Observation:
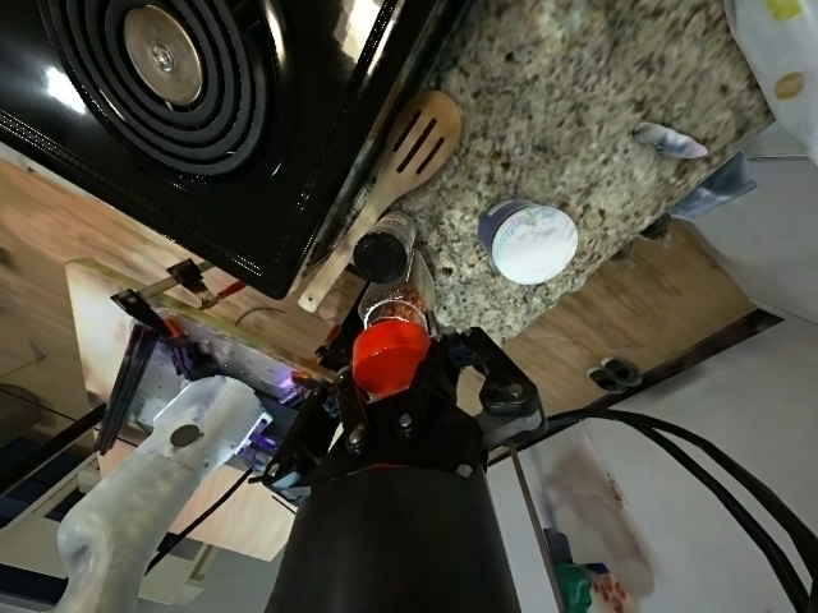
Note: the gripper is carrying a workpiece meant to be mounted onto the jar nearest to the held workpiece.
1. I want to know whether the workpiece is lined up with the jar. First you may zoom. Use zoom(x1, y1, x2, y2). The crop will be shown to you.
zoom(330, 260, 460, 390)
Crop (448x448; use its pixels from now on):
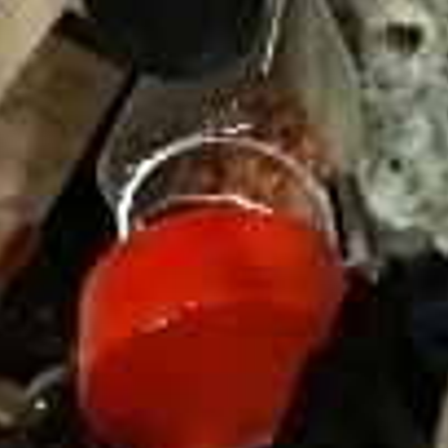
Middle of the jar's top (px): (214, 287)
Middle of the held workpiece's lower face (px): (217, 304)
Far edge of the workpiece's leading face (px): (195, 384)
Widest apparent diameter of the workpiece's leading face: 267 px
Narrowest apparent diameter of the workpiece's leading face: 175 px
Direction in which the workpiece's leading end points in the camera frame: [-0.14, -0.65, 0.75]
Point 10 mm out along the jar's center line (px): (208, 316)
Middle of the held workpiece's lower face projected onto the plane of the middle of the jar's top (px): (224, 271)
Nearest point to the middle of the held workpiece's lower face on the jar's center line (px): (207, 321)
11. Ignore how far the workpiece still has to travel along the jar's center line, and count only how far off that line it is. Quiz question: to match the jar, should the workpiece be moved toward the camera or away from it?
Away from it
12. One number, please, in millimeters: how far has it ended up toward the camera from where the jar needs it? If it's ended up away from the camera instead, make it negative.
+5.2 mm
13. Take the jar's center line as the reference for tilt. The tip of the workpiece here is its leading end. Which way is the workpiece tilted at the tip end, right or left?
Left
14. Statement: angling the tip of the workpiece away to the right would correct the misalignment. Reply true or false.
true
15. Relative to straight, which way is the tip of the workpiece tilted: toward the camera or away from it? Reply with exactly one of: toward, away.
toward
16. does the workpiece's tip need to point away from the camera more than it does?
yes
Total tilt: 17 degrees
